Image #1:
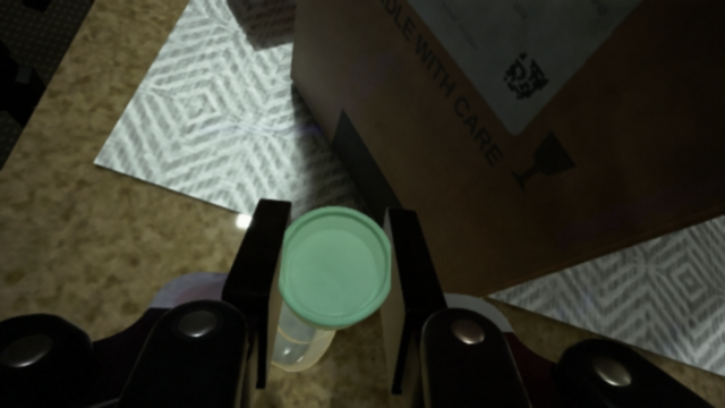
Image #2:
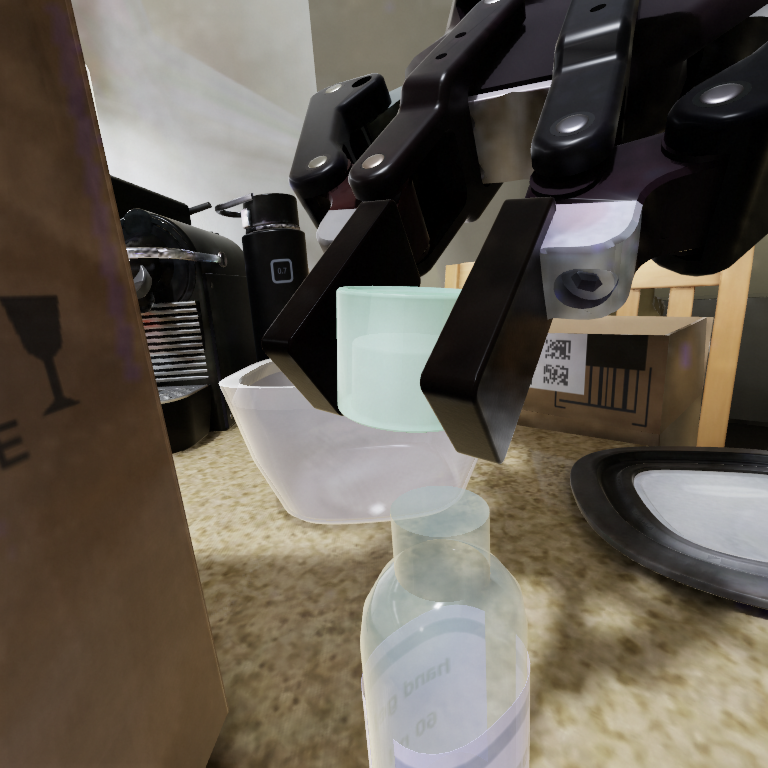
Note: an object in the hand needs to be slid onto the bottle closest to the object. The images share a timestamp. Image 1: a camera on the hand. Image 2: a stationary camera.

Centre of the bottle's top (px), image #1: (307, 308)
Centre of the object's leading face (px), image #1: (330, 279)
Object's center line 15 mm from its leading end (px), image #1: (334, 268)
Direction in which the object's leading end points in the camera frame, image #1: [-0.12, 0.34, 0.93]
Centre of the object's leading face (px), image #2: (406, 407)
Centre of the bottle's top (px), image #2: (439, 508)
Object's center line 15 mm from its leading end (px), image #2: (410, 322)
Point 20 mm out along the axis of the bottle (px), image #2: (434, 409)
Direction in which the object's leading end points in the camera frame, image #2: [-0.03, 0.96, 0.27]
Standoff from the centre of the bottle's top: 21.3 mm
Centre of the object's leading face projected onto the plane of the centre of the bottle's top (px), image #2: (413, 516)
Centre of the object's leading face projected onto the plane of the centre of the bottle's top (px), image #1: (319, 292)
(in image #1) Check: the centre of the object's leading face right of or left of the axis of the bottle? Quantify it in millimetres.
Right, 3.1 mm
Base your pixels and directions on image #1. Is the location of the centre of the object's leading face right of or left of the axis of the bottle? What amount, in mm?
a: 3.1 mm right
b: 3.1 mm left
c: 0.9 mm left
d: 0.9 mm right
a
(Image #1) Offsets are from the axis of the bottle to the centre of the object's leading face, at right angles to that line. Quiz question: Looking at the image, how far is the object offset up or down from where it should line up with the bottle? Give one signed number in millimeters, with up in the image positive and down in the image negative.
+4.7 mm
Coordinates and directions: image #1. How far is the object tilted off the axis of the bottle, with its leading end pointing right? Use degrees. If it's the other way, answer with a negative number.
6.4
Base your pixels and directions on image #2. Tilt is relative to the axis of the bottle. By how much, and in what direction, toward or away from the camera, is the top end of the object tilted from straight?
2.5° toward the camera
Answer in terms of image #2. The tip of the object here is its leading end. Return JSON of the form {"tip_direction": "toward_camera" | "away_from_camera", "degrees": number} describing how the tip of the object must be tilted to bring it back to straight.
{"tip_direction": "toward_camera", "degrees": 2.5}
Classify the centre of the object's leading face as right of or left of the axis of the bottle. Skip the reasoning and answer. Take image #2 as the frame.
Left
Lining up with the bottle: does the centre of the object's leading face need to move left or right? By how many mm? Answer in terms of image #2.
Right, 4.9 mm
